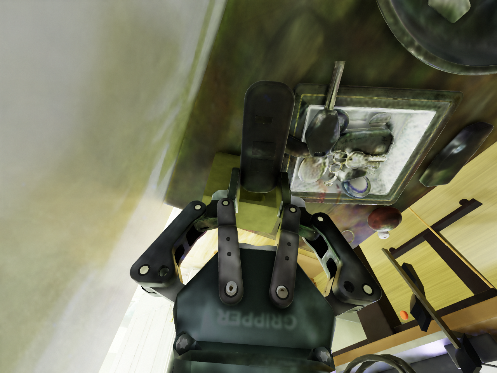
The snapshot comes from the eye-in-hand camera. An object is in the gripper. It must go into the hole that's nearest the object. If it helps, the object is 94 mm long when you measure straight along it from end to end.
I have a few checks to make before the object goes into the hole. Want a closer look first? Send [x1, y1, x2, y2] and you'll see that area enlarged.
[160, 10, 360, 210]
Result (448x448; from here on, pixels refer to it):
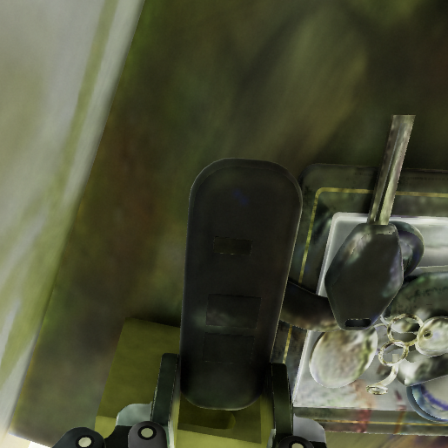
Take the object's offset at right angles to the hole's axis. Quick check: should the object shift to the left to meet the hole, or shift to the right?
It should shift to the left.
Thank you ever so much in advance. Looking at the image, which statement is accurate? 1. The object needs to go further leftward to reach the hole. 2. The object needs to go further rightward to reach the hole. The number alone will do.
1
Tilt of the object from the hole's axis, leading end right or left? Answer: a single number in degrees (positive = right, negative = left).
8
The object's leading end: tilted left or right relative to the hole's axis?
Right
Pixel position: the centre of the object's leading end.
[217, 405]
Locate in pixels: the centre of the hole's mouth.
[193, 413]
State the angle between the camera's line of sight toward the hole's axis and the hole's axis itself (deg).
52
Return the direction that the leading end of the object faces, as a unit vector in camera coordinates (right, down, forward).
[-0.08, 0.80, 0.59]
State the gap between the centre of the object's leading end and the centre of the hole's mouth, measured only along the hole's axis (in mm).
7.3
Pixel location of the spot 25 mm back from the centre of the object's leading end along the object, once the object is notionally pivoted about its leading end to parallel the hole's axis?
[233, 356]
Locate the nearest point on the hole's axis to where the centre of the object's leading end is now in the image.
[197, 400]
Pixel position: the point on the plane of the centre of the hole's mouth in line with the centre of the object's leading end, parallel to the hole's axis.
[213, 418]
